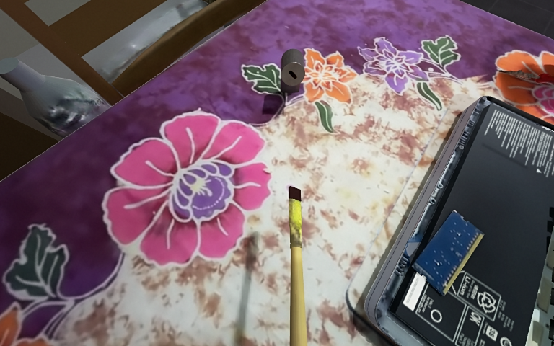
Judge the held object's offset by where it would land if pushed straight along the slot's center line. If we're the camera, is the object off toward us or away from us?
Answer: away from us
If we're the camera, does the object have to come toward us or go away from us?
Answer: toward us
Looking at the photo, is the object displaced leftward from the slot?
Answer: Yes
